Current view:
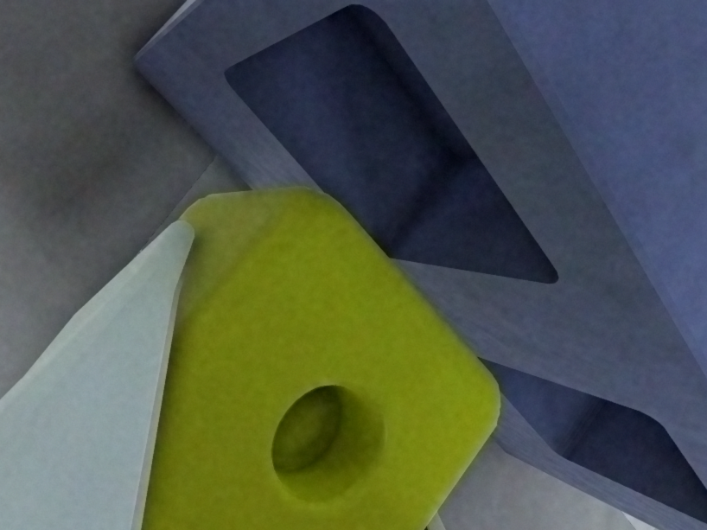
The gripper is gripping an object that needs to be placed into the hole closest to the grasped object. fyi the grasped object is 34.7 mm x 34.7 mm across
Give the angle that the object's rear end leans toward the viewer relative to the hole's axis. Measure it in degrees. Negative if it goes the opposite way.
+1
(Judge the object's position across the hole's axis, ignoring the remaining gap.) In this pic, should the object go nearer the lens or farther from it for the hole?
Nearer
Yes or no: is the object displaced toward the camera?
No
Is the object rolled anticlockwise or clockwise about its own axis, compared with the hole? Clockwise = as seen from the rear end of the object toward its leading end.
anticlockwise
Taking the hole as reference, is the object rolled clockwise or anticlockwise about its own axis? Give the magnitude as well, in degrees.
anticlockwise, 2°
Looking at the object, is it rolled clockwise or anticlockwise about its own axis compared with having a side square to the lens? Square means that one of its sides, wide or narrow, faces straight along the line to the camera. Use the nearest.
clockwise
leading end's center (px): (348, 283)
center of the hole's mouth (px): (376, 169)
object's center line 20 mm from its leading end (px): (245, 414)
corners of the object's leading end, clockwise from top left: (204, 187), (325, 172), (523, 398), (361, 342)
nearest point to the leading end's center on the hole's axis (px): (314, 245)
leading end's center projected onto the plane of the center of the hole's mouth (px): (406, 211)
